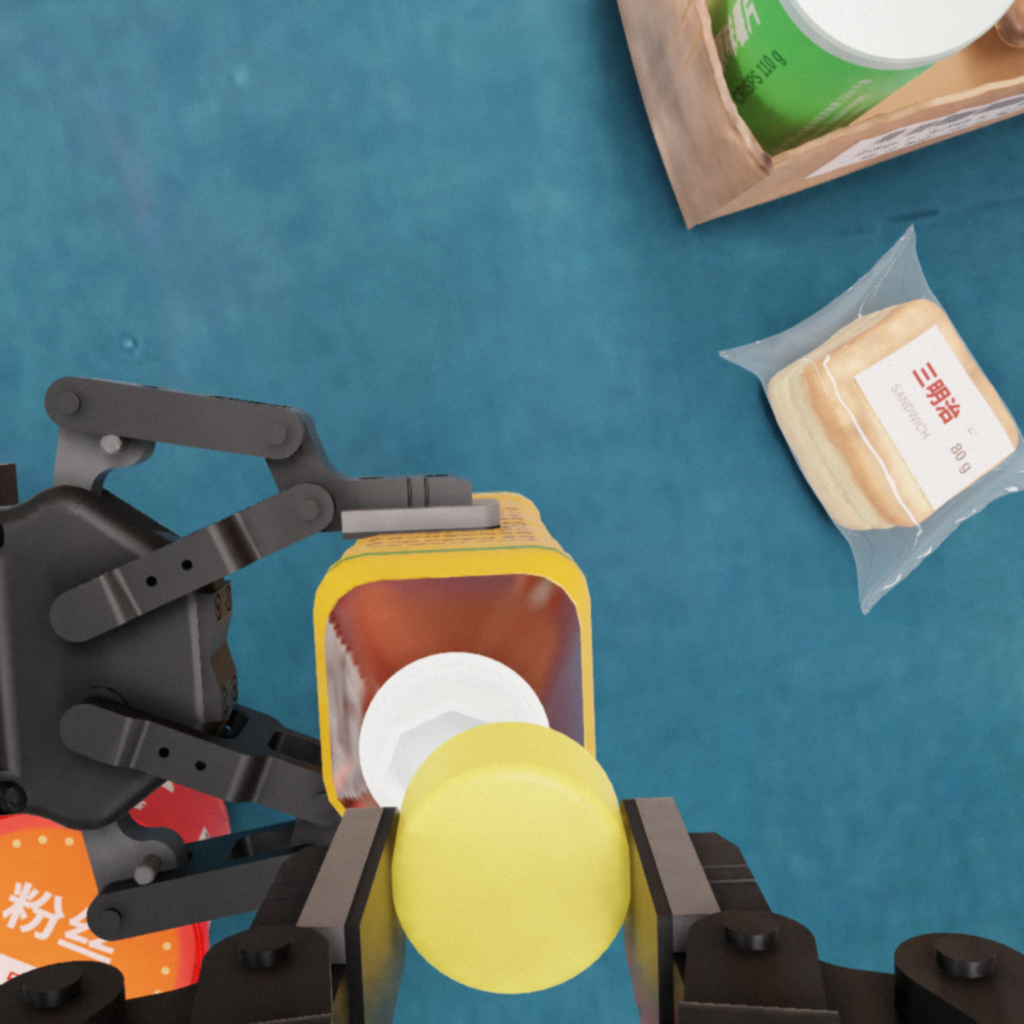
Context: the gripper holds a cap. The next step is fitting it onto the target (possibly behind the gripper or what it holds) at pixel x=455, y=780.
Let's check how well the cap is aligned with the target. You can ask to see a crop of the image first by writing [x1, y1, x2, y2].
[330, 530, 740, 940]
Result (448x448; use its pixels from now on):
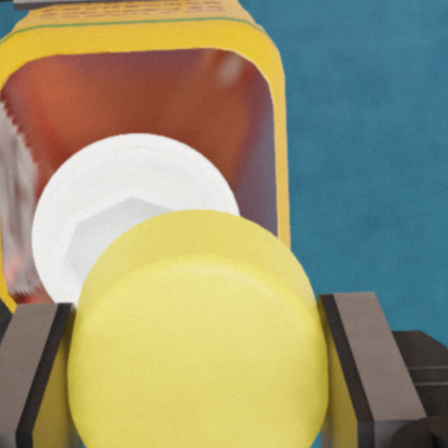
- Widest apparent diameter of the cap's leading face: 243 px
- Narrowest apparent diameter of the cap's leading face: 230 px
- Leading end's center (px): (196, 326)
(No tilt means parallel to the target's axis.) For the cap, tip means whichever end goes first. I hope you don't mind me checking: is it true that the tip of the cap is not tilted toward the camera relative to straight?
No
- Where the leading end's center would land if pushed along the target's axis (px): (191, 275)
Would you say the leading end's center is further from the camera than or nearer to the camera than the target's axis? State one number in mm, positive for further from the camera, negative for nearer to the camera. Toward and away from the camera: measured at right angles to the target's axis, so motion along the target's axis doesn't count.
0.6
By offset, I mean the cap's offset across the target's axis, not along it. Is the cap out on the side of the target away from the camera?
Yes
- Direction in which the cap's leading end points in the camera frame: [-0.02, -0.13, 0.99]
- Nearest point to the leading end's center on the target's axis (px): (135, 324)
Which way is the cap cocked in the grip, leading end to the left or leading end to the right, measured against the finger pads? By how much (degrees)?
Left, 1°
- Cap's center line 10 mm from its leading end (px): (198, 359)
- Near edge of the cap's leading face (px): (192, 208)
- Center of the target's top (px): (136, 274)
